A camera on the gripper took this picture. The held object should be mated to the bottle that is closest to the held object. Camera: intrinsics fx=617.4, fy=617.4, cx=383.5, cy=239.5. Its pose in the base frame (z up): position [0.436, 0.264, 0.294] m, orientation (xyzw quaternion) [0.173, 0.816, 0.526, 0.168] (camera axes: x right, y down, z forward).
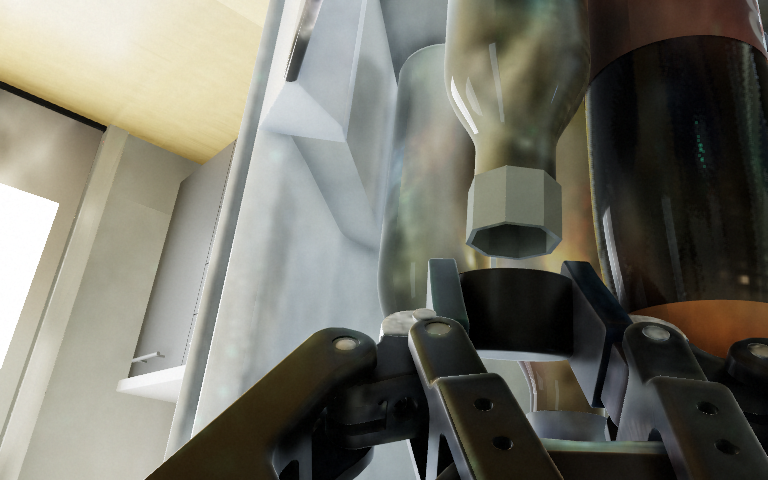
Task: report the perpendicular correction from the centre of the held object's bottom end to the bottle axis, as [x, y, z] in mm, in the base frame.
[0.1, -0.3, 0.0]
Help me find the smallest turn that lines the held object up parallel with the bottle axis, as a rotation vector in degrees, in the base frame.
[9, -3, 0]
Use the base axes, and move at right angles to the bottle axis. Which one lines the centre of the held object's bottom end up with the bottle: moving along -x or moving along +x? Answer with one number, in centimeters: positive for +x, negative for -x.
0.01
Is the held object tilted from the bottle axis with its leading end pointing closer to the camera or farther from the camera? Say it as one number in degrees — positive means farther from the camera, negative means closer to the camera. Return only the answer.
-9
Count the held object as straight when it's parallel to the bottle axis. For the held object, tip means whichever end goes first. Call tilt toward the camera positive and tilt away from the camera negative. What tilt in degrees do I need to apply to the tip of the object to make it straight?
-9°
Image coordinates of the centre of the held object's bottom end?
x=512, y=279
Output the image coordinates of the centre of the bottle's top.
x=512, y=242
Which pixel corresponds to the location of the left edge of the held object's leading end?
x=453, y=277
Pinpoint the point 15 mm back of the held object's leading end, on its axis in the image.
x=511, y=336
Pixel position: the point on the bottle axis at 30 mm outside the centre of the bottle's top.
x=510, y=352
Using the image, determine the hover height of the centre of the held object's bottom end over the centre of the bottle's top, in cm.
1.05
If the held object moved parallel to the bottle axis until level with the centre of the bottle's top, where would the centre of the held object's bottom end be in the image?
x=513, y=243
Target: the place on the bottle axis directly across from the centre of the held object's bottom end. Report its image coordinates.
x=511, y=279
